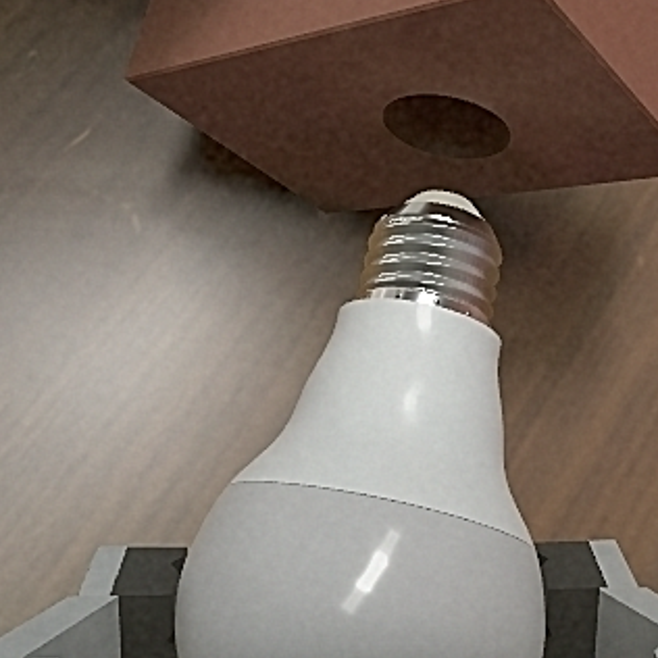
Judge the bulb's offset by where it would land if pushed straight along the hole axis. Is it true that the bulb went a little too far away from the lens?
No
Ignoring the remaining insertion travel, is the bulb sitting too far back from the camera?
No.
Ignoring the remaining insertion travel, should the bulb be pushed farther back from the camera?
Yes.
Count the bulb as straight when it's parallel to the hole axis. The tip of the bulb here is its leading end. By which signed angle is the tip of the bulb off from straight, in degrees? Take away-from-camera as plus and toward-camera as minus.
+2°
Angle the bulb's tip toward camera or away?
toward
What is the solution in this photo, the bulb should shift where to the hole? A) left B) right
A
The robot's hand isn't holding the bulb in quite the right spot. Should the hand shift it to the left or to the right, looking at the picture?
It should shift it to the left.
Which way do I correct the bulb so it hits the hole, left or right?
left
